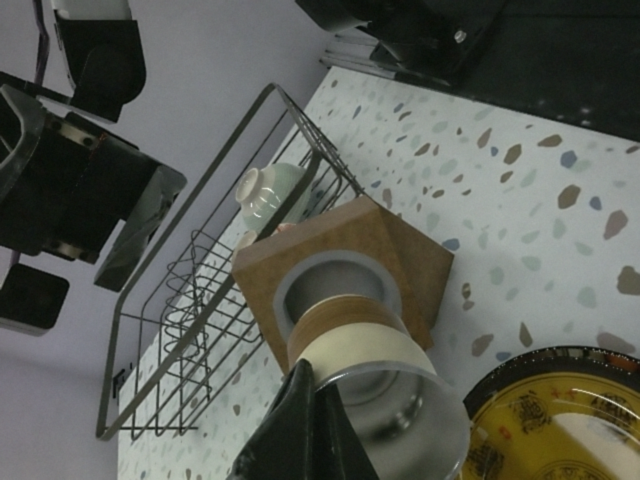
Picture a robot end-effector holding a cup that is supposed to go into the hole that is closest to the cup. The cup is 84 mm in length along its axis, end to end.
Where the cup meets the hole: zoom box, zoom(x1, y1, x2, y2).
zoom(180, 160, 490, 470)
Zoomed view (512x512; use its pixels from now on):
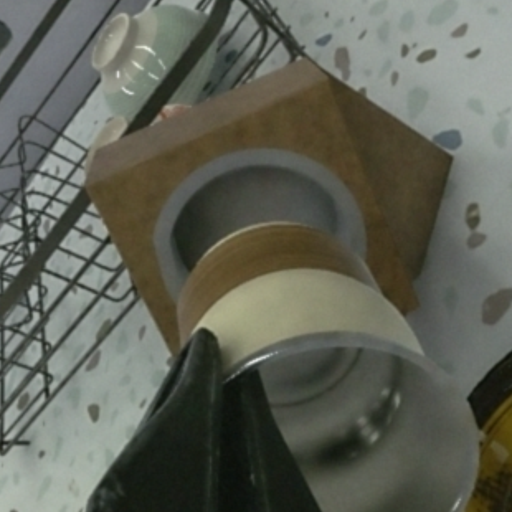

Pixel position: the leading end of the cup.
[273, 304]

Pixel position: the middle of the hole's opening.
[260, 252]

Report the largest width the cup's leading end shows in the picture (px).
182

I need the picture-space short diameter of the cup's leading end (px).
159

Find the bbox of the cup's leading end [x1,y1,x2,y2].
[183, 220, 362, 383]

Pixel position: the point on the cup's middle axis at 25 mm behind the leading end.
[286, 344]

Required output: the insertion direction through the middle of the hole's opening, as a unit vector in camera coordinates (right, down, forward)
[-0.07, -0.25, 0.97]

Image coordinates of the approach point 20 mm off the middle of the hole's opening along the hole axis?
[266, 274]

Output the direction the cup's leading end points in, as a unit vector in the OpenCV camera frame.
[-0.10, -0.29, 0.95]

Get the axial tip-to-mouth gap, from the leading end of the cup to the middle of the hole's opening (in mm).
30.9

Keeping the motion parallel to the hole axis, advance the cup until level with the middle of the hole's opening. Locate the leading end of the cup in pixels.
[263, 267]

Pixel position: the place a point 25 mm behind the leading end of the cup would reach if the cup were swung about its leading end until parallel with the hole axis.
[283, 340]

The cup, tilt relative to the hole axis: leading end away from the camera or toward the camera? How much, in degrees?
3 degrees toward

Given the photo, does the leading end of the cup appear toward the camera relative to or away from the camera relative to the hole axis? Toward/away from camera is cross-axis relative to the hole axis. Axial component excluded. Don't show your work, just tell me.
Away

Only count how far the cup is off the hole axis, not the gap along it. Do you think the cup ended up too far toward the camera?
No
